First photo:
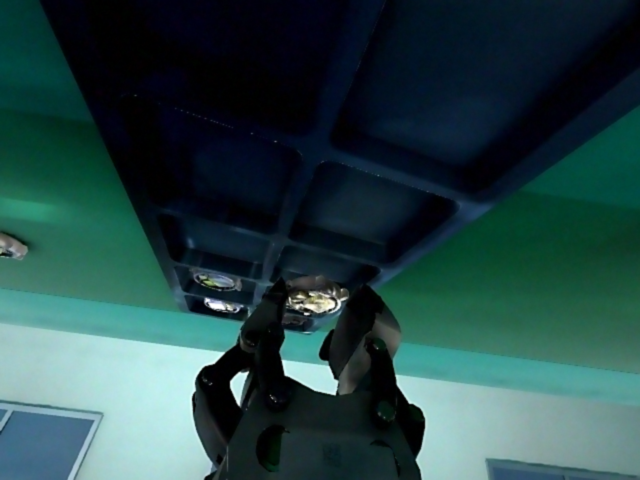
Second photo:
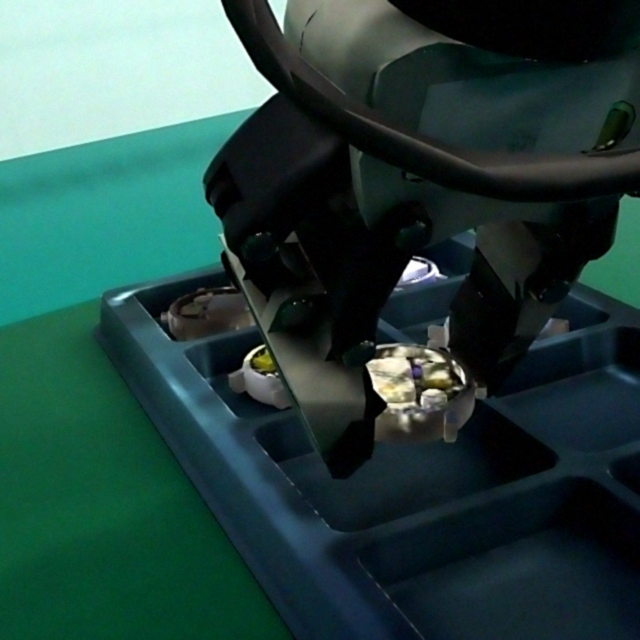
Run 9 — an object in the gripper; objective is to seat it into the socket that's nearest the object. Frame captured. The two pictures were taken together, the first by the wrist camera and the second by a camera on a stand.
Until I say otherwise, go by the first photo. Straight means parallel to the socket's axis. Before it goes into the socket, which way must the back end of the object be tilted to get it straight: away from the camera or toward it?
The back end must be tilted 7° away from the camera.
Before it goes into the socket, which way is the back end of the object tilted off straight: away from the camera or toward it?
The back end is tilted 7° toward the camera.
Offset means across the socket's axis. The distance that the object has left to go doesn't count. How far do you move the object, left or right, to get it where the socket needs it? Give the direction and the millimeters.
2.7 mm right
